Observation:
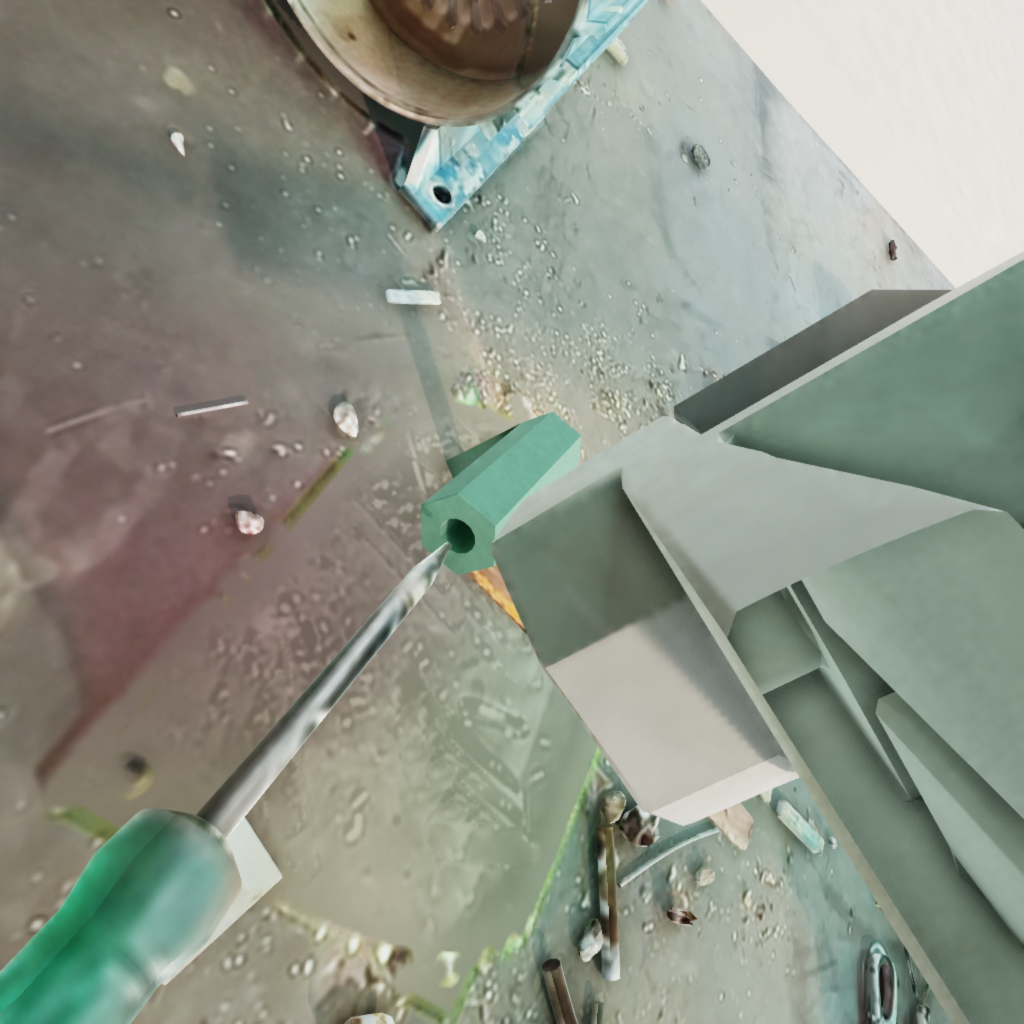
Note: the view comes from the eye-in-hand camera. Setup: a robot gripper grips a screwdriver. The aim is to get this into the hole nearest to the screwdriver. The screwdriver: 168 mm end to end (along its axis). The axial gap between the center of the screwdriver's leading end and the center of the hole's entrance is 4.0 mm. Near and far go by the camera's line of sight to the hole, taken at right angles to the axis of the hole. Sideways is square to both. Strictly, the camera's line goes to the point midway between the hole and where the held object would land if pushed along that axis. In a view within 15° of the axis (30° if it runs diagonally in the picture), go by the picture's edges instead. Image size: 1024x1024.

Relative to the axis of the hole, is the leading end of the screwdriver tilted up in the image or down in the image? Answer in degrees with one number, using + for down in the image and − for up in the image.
-4

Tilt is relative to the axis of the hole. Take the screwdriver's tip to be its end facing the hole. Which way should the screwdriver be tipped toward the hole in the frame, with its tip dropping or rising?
dropping

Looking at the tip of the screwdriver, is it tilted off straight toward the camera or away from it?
Away

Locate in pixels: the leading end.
(448, 544)

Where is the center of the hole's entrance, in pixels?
(457, 536)

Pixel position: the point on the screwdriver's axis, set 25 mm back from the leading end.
(398, 604)

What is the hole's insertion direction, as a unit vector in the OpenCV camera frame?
[0.40, -0.43, 0.81]

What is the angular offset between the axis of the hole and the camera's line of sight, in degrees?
41

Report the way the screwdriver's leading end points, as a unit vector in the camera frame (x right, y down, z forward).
[0.33, -0.45, 0.83]

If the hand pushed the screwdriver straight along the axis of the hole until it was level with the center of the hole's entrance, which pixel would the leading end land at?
(456, 536)

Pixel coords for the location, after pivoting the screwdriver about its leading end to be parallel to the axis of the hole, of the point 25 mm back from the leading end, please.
(390, 602)

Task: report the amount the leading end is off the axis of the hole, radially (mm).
0.2
